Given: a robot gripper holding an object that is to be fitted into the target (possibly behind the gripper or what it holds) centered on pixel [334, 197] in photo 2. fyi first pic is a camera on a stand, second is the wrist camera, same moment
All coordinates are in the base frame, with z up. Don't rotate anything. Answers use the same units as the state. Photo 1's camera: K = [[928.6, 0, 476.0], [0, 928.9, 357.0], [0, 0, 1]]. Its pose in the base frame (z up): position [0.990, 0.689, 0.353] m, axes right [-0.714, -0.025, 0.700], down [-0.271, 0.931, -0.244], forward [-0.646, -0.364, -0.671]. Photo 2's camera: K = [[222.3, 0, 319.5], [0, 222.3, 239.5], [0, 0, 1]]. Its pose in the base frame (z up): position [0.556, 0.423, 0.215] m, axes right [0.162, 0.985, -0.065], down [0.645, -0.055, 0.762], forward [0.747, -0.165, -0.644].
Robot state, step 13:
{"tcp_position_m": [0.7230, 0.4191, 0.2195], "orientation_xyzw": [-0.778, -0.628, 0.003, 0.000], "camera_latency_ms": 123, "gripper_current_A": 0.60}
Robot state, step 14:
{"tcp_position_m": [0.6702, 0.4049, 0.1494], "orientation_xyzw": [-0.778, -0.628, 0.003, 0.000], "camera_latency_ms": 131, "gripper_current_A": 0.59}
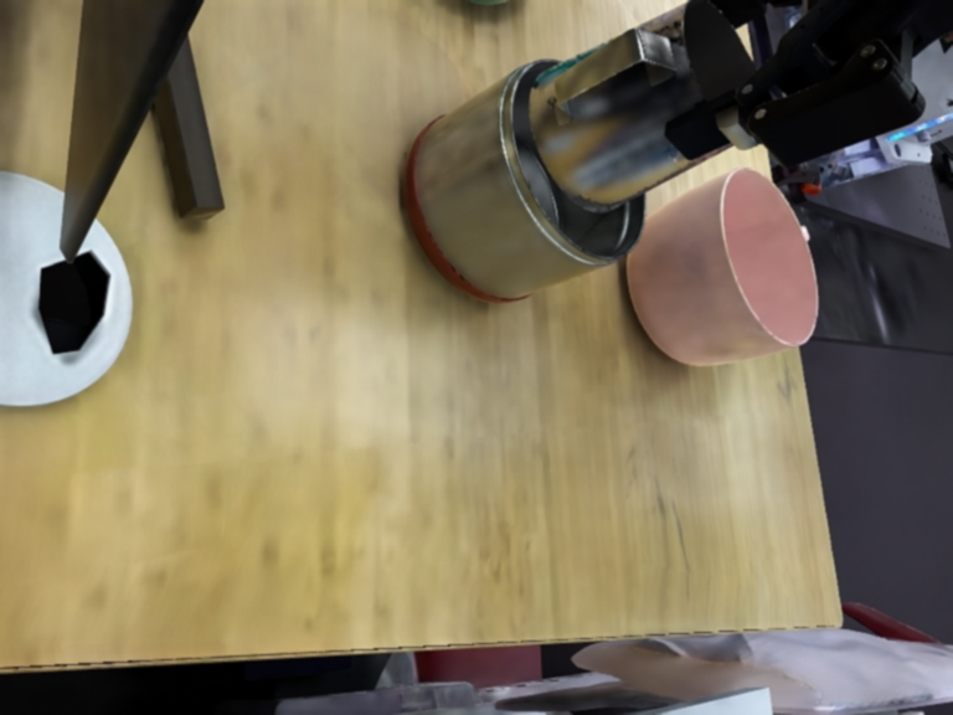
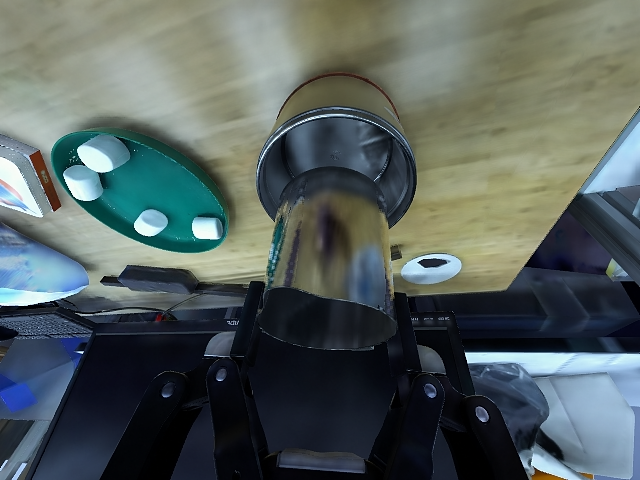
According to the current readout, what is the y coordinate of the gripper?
0.4049
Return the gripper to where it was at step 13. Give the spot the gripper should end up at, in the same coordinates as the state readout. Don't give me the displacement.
[0.7230, 0.4191, 0.2195]
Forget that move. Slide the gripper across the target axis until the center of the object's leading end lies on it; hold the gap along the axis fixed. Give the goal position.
[0.6596, 0.4079, 0.1494]
